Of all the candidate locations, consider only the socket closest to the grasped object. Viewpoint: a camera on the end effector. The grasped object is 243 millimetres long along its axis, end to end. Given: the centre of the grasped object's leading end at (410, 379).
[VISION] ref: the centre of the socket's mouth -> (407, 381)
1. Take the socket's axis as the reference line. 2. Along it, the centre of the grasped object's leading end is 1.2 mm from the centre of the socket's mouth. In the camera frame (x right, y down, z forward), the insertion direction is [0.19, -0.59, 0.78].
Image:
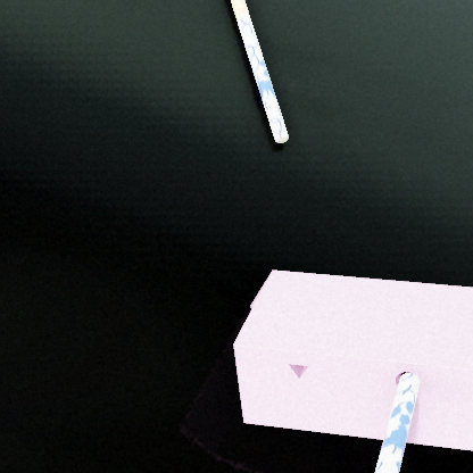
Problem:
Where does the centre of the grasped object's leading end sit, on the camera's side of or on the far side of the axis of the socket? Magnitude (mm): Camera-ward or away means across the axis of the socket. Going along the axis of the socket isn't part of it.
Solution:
Camera's side, 2 mm
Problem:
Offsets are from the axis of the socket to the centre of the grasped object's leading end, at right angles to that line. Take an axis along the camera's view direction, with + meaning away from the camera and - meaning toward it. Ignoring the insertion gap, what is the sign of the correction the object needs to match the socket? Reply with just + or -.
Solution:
+
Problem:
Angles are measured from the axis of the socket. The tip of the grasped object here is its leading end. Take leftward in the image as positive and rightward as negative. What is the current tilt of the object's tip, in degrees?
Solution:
-2°
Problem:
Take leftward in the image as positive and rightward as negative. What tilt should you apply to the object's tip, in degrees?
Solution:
2°
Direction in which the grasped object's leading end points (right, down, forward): [0.22, -0.59, 0.78]
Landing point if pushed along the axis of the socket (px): (410, 377)
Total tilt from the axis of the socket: 2°
